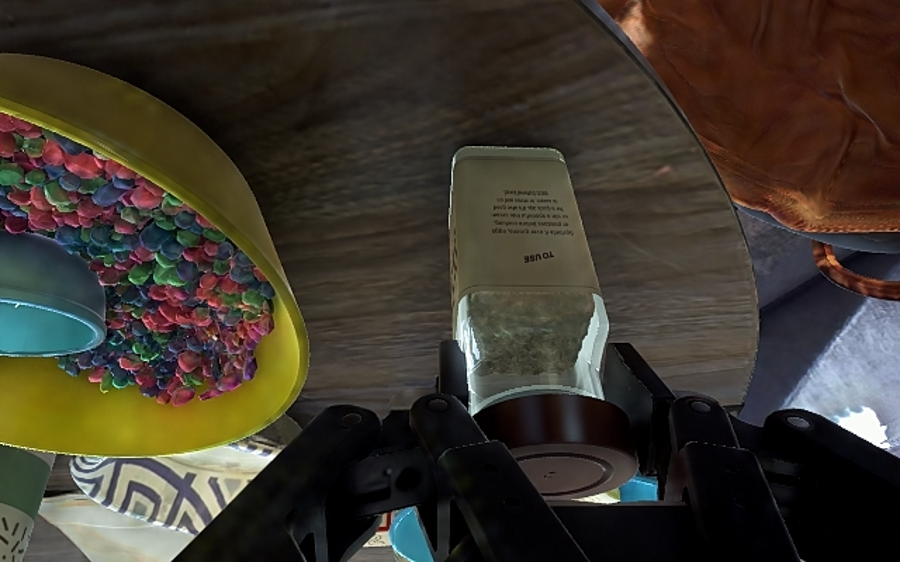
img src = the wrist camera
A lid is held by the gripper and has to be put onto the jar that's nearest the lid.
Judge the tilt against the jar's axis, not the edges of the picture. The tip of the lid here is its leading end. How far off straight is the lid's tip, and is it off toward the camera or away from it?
4°, toward the camera
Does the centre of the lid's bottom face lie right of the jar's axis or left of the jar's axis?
Right
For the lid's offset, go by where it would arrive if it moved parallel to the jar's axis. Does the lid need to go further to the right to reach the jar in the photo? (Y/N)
N
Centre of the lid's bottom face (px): (544, 430)
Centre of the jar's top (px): (536, 423)
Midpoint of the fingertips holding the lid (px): (531, 365)
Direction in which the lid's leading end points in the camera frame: [0.00, -0.78, 0.62]
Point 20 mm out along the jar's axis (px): (546, 496)
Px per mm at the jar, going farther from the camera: 1.8
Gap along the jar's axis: 2.1 mm
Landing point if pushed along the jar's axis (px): (543, 423)
